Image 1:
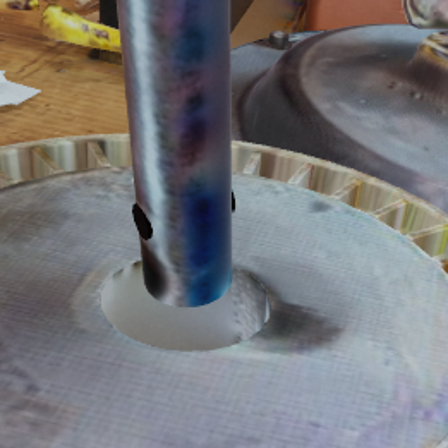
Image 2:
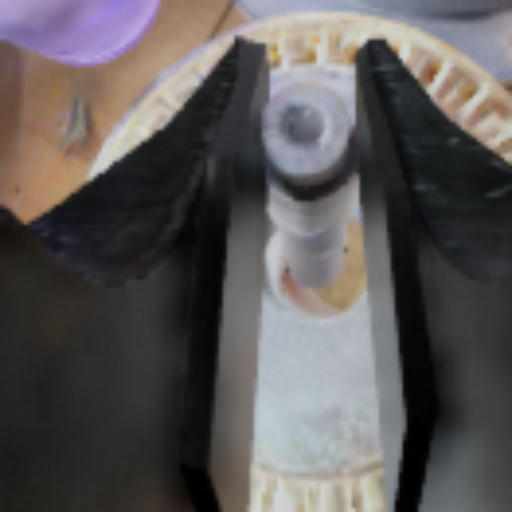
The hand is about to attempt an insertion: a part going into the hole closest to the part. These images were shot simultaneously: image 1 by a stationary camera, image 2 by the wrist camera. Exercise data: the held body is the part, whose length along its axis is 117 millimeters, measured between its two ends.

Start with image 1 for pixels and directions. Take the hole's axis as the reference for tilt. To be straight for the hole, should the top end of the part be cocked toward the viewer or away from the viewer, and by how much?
Away from the viewer, 8°
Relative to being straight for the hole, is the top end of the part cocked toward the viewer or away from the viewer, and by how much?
Toward the viewer, 8°
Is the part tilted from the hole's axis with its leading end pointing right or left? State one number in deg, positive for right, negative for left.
5
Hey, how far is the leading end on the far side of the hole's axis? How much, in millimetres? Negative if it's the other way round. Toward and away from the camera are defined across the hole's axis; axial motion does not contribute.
-0.3
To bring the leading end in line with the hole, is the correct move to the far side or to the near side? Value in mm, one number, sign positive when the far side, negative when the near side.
0.3
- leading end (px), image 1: (188, 279)
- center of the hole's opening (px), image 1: (186, 299)
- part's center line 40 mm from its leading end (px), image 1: (176, 46)
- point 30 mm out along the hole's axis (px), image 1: (196, 127)
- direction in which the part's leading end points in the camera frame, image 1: [-0.07, 0.71, 0.70]
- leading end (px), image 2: (315, 259)
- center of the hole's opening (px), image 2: (317, 261)
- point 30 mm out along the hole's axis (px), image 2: (301, 258)
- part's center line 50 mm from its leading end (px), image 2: (312, 219)
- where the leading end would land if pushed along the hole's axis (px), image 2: (317, 259)
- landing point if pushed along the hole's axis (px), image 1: (187, 301)
